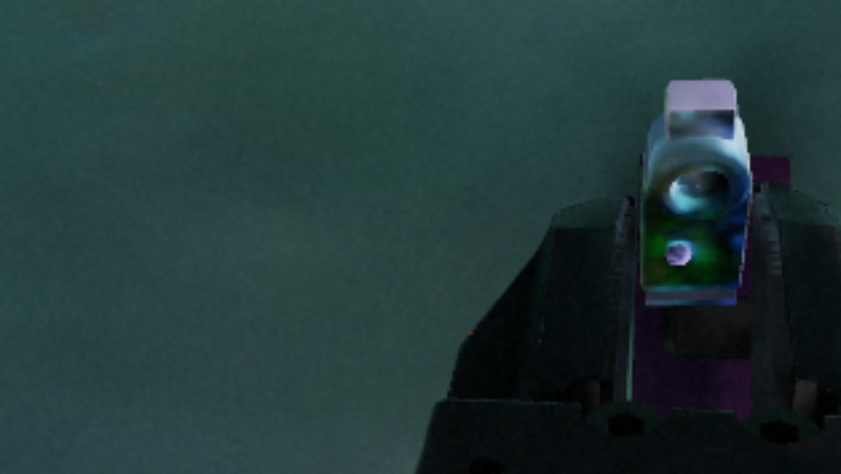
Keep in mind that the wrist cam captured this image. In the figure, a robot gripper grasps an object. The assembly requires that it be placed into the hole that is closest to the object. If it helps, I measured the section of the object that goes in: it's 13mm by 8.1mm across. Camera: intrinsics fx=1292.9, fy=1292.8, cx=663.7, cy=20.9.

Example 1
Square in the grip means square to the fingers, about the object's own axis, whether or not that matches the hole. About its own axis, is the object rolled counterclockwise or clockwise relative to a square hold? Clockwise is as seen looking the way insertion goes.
counterclockwise
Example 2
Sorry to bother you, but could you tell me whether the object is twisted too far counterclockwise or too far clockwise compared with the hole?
Counterclockwise
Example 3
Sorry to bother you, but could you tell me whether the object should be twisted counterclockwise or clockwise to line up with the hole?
Clockwise
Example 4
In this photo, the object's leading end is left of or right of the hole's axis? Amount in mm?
left, 4.6 mm
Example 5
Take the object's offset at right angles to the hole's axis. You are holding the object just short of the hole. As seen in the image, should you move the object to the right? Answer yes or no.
Yes
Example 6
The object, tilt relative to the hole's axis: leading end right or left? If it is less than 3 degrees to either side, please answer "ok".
ok
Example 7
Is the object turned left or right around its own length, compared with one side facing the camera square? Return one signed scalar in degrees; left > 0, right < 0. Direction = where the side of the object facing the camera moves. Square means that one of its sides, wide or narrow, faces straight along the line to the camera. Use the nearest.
-6.9
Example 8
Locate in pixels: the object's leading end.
x=689, y=281
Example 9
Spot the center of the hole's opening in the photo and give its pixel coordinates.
x=721, y=326
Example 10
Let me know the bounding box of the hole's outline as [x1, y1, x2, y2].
[670, 299, 772, 354]
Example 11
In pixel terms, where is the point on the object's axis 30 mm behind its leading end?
x=701, y=119
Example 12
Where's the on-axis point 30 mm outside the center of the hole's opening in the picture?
x=732, y=173
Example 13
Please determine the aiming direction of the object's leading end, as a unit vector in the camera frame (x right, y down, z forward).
[-0.04, 0.76, 0.65]
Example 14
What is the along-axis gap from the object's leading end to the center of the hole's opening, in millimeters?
9.5 mm
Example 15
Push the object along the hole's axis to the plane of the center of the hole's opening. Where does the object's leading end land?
x=687, y=326
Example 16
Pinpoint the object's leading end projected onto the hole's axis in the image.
x=724, y=281
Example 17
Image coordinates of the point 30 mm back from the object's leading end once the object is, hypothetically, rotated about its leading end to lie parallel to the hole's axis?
x=696, y=116
